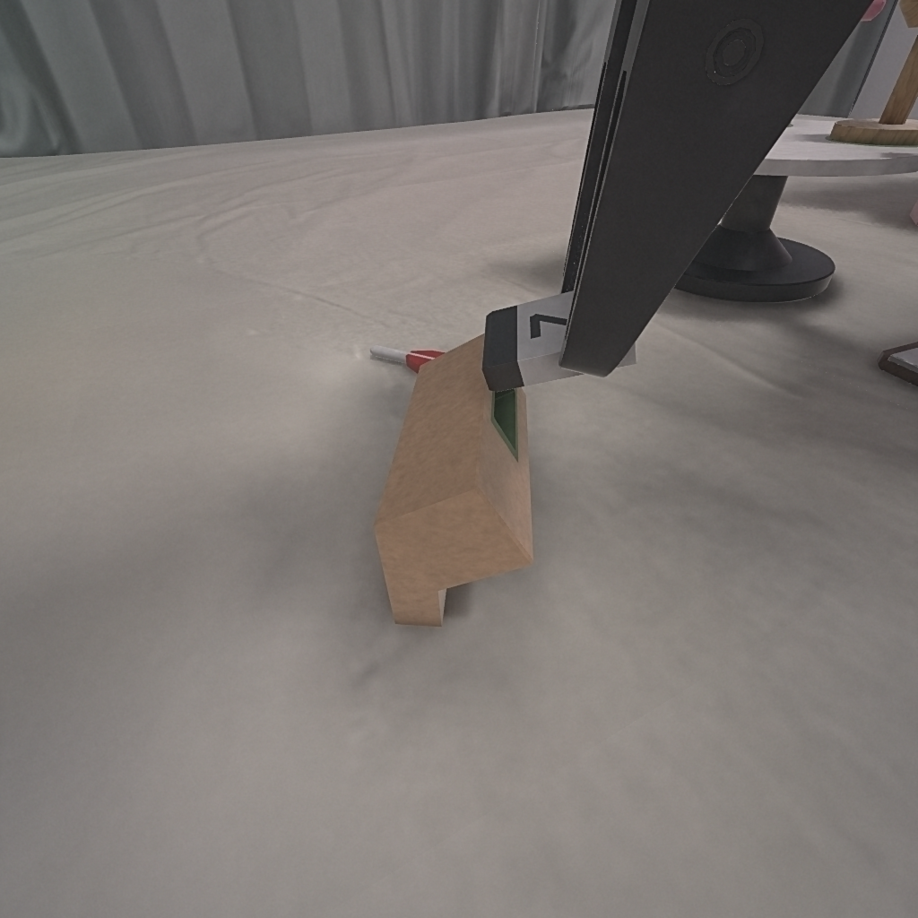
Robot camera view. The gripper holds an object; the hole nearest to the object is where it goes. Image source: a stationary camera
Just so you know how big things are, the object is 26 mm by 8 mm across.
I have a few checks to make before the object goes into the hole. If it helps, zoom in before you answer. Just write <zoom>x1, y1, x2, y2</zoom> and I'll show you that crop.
<zoom>280, 180, 650, 550</zoom>
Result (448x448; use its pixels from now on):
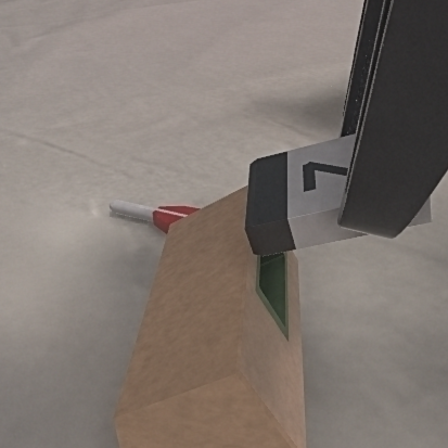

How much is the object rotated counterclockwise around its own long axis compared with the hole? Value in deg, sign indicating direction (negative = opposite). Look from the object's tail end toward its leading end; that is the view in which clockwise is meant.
6

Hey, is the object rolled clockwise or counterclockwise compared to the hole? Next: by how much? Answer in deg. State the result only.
6 deg counterclockwise

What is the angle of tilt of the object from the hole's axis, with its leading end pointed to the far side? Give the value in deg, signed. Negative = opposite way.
-4

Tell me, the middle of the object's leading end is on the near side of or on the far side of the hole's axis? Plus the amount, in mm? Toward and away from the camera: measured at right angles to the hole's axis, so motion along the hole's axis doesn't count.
13.6 mm to the near side

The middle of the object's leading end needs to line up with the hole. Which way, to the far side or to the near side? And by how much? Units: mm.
13.6 mm to the far side

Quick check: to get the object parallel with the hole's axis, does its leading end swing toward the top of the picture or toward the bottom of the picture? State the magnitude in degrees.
13 deg down

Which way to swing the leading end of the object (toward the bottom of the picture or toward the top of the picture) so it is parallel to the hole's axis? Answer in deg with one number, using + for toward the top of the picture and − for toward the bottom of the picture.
-13

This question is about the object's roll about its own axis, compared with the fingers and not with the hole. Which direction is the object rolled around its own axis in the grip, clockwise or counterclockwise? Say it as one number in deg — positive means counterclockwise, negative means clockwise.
6
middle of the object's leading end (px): (250, 207)
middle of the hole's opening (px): (273, 269)
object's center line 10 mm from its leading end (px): (296, 196)
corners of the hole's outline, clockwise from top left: (262, 217), (284, 255), (285, 328), (259, 286)
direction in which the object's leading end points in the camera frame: [-0.95, 0.16, 0.28]
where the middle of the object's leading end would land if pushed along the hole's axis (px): (232, 216)
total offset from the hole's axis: 20.3 mm
